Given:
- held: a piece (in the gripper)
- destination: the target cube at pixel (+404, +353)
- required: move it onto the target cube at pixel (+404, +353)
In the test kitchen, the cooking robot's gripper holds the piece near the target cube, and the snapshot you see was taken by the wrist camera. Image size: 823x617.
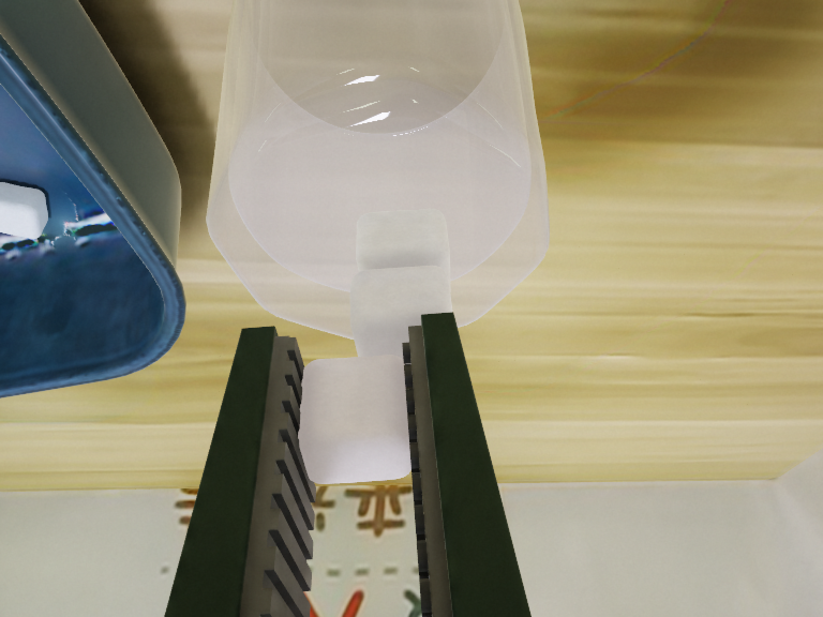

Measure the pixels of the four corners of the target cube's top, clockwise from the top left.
(352, 329), (451, 322), (450, 375), (363, 381)
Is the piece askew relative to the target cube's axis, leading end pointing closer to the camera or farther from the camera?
Farther
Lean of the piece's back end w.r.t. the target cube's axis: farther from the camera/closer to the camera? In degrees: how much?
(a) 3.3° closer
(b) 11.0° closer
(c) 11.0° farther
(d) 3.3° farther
a
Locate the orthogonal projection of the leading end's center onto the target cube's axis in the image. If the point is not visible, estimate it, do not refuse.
(405, 367)
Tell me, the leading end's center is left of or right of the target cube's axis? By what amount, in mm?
Left, 8 mm
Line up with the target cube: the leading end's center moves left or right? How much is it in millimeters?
Right, 8 mm
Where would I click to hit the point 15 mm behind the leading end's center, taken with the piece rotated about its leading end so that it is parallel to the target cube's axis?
(356, 463)
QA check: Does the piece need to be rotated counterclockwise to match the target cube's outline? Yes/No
Yes
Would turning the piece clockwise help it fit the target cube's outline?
No.
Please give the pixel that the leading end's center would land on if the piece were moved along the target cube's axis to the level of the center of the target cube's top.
(357, 360)
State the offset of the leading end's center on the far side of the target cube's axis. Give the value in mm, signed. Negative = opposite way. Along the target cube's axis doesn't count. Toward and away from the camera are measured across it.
+2
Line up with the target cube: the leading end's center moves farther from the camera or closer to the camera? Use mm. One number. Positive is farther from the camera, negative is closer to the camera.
-2
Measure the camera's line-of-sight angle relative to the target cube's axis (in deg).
56.4°
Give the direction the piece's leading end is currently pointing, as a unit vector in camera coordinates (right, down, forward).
[-0.07, -0.75, 0.66]
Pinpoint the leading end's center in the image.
(357, 373)
